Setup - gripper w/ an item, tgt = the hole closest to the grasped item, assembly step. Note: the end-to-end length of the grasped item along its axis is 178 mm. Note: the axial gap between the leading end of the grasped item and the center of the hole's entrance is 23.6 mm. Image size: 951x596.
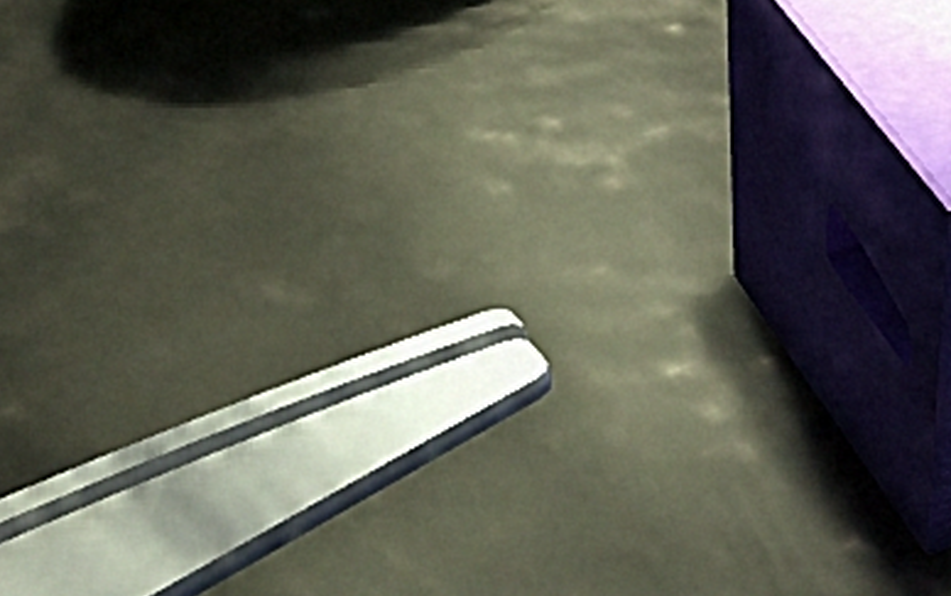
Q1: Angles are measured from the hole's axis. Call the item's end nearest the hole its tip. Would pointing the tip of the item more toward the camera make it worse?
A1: No
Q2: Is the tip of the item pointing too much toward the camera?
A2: No
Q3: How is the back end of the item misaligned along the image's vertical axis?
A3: Tilted down
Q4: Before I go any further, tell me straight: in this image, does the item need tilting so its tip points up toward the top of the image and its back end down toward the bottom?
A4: No
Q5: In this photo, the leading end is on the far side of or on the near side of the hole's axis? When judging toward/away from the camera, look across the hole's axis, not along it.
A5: far side
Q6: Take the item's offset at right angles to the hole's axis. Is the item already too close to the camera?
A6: No
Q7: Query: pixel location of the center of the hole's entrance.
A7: (868, 283)
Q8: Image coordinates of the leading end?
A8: (529, 346)
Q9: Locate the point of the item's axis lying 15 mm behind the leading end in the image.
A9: (309, 449)
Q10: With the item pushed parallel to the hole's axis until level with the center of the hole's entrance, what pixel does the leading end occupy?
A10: (842, 235)
